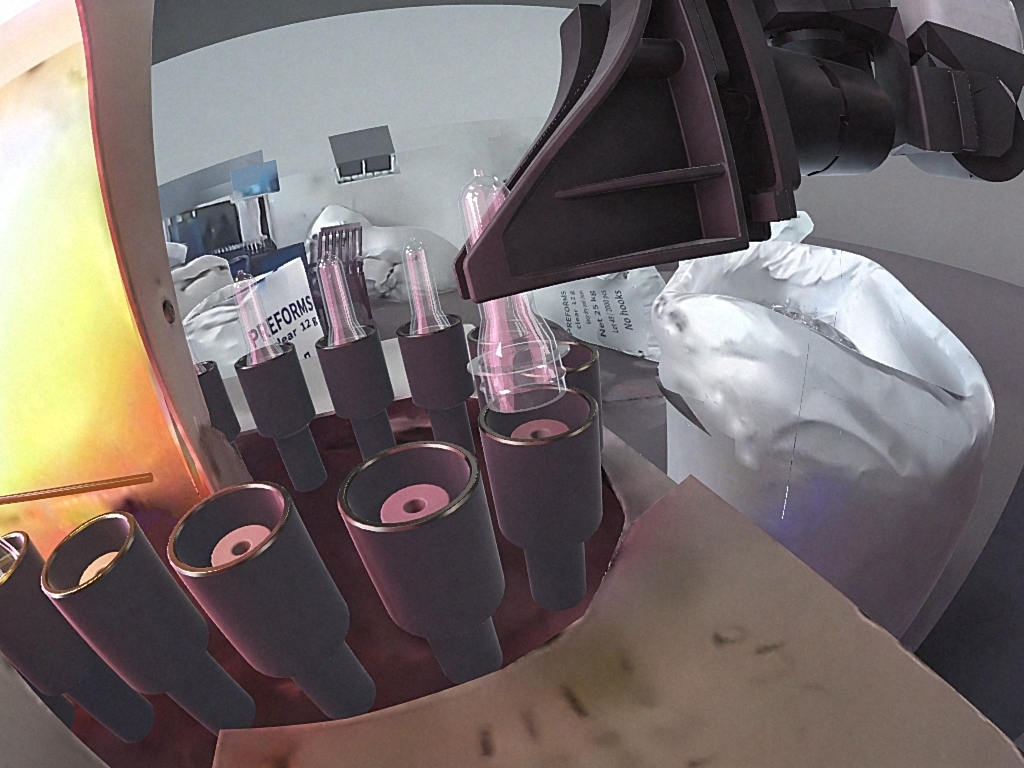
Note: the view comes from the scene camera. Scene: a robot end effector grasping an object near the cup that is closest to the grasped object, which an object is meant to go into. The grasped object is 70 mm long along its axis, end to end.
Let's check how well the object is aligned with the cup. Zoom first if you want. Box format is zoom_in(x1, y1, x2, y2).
zoom_in(210, 40, 680, 510)
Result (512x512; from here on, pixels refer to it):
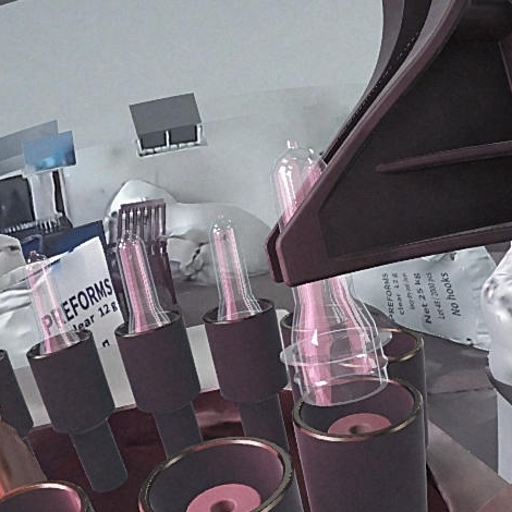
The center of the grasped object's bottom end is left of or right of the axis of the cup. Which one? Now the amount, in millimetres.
Left, 3 mm
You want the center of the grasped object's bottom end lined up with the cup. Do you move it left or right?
Right
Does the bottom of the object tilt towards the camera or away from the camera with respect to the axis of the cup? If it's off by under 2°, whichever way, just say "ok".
Towards
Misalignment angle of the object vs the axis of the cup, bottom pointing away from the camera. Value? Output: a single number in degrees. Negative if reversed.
-7
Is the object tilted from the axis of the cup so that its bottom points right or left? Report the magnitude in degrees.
Right, 4°
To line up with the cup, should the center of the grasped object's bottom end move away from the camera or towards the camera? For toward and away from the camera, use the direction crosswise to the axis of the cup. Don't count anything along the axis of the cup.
Away
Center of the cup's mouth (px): (356, 402)
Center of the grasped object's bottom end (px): (344, 388)
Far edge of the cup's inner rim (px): (352, 378)
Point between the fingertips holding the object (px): (275, 262)
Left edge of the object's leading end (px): (301, 396)
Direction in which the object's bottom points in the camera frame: [0.20, 0.93, 0.30]
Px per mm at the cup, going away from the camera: 1.6
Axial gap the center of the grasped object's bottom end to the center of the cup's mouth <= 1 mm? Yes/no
No
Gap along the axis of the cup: 6 mm
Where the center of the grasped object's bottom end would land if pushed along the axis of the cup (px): (347, 407)
